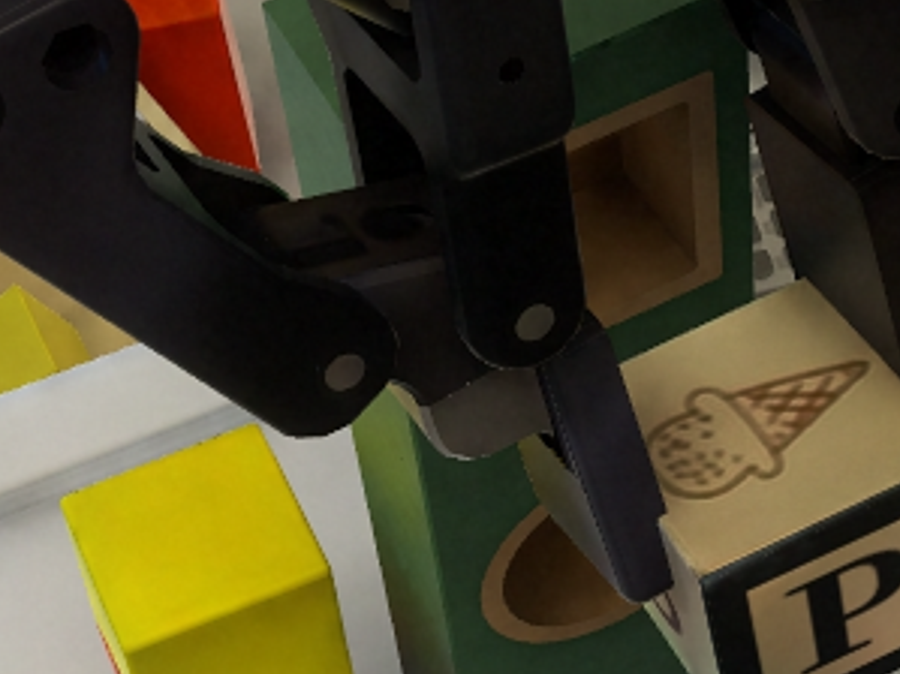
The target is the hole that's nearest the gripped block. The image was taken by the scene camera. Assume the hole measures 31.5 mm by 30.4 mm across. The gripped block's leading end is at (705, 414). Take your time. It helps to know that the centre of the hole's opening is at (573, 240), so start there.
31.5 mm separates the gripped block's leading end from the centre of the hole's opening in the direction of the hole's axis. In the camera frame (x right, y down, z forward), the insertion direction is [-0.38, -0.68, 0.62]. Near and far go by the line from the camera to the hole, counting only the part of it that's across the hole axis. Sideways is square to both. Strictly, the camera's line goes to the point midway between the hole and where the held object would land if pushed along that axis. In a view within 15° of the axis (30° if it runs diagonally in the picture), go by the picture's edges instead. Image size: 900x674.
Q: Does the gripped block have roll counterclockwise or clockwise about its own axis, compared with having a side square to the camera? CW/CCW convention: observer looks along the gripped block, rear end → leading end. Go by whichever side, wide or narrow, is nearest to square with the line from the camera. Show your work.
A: Across its leading end, its midline runs from (583, 471) to (826, 357)
Square to the camera, that would run from (594, 492) to (817, 334)
So it's rolled about 16° clockwise
=> clockwise
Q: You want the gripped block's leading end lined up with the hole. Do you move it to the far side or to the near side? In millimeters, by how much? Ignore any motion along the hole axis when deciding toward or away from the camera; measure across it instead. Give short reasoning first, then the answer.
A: Leading end at (705, 414), hole at (573, 240)
Gap along the axis ≈ 31.5 mm
Pushed straight in, it lands at (569, 226)
Its miss has a component of 14.5 px to the near side
Scale that way ≈ 5.15 px/mm
Offset = 14.5 / 5.15 = 2.8 mm
=> 2.8 mm to the far side
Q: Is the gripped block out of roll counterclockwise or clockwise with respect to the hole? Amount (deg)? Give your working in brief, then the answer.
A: Across its leading end, its midline runs from (583, 471) to (826, 357)
Matched to the hole, that would run from (582, 467) to (826, 362)
So it's rolled about 3° counterclockwise
=> 3° counterclockwise
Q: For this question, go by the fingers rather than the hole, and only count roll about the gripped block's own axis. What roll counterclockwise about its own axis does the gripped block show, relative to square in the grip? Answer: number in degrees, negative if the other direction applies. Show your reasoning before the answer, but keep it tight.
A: Across its leading end, its midline runs from (583, 471) to (826, 357)
Square in the fingers, that would run from (584, 474) to (825, 354)
So it's rolled about 2° clockwise
=> -2
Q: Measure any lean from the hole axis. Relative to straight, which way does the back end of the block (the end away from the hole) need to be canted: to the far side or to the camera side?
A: Far side
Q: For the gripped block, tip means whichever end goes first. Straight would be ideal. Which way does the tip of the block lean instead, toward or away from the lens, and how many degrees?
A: Away from the lens, 6°
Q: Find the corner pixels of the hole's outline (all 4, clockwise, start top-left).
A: (438, 209), (689, 98), (697, 269), (464, 374)
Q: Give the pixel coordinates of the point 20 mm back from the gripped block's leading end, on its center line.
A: (795, 536)
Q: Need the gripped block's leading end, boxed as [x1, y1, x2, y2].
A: [563, 268, 837, 551]
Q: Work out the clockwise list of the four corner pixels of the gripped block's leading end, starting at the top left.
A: (563, 385), (813, 268), (837, 441), (603, 551)
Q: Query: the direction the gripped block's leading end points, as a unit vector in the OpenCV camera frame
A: [-0.33, -0.63, 0.70]
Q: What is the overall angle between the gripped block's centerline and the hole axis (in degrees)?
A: 6
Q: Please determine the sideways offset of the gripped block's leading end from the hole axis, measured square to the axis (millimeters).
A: 2.9
